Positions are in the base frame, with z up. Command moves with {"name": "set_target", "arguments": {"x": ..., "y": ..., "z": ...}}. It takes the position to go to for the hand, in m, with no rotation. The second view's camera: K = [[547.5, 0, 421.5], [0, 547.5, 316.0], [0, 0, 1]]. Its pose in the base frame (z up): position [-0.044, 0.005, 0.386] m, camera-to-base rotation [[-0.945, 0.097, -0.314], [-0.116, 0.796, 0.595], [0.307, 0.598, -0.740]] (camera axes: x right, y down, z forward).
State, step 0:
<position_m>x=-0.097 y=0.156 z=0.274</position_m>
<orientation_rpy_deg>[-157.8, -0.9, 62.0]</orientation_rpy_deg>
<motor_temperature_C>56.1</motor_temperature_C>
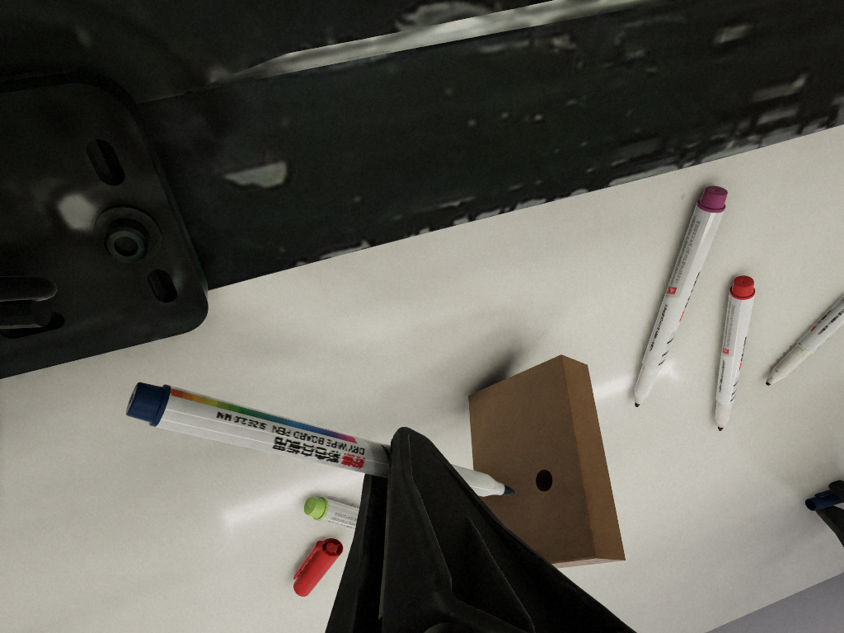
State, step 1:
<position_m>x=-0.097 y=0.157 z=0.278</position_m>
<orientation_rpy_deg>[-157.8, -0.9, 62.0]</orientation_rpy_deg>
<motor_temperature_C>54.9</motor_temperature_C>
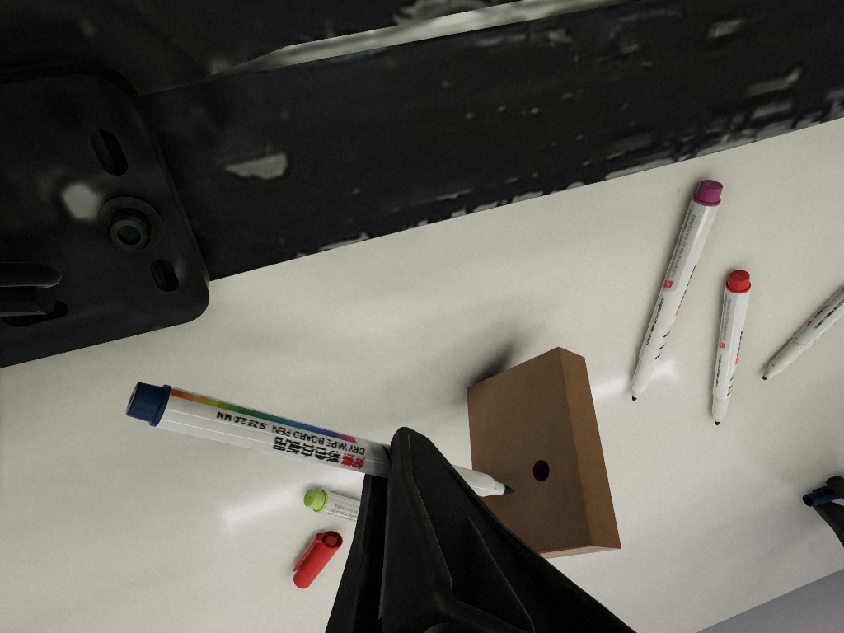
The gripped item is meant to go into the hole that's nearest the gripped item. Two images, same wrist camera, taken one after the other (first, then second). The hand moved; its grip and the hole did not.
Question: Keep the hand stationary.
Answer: {"name": "set_target", "arguments": {"x": -0.097, "y": 0.157, "z": 0.278}}
